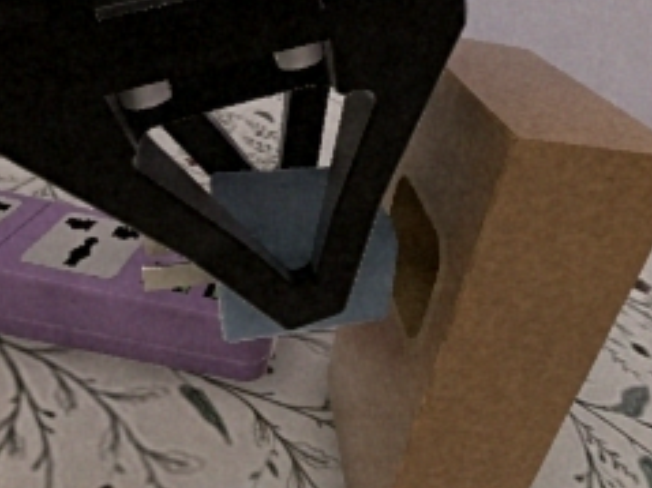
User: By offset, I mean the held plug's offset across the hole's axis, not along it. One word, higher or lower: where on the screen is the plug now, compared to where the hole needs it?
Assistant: higher
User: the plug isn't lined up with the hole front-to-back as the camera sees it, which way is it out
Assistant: back, away from the camera
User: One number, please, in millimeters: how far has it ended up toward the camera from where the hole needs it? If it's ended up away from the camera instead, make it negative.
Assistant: -6.3 mm
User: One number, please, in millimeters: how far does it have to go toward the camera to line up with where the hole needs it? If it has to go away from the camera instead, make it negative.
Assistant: +6.3 mm
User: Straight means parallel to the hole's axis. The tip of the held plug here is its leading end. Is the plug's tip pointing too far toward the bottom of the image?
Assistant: No
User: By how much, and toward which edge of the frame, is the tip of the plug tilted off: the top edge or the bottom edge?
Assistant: 9° toward the top edge
